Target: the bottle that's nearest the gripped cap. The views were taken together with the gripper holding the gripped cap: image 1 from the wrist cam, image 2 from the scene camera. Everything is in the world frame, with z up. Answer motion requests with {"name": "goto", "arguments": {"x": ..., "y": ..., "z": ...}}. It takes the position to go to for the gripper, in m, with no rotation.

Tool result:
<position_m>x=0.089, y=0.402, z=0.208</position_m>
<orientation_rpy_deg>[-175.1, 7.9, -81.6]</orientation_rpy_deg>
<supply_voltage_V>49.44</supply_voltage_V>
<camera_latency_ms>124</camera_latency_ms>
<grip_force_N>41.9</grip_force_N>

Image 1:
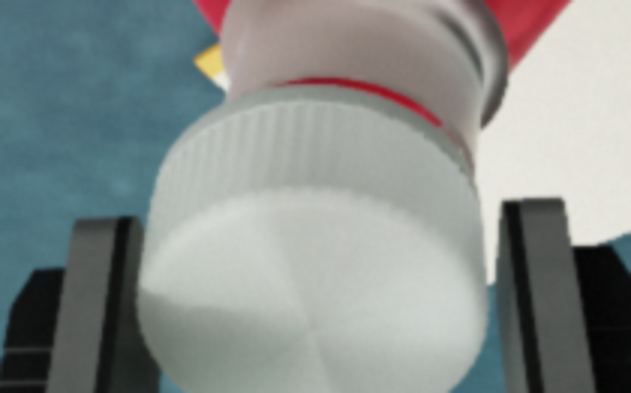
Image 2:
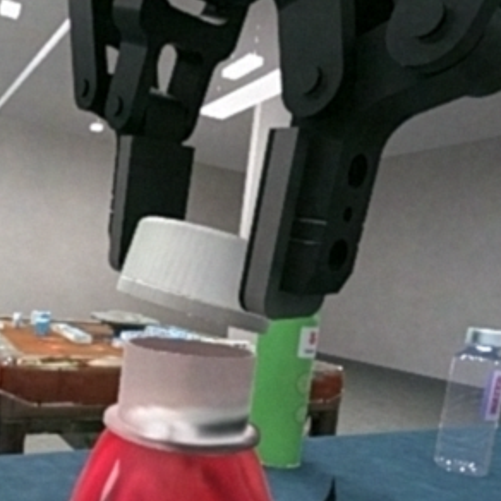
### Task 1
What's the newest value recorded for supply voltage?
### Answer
49.44 V
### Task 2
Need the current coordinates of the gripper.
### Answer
x=0.089, y=0.402, z=0.208
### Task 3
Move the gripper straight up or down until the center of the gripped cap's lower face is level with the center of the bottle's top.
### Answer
{"name": "goto", "arguments": {"x": 0.089, "y": 0.402, "z": 0.199}}
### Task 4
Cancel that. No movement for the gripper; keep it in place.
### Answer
{"name": "goto", "arguments": {"x": 0.089, "y": 0.402, "z": 0.208}}
